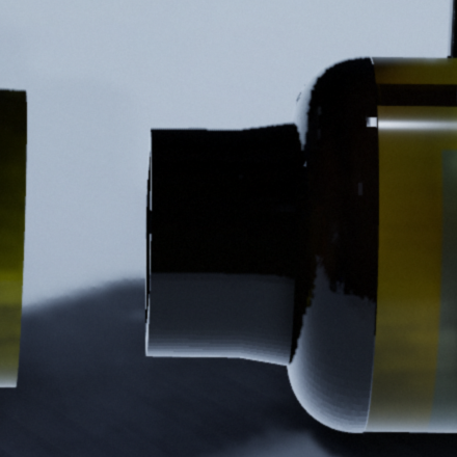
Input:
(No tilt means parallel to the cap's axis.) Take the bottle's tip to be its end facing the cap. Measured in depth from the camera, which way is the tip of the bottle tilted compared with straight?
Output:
Away from the camera
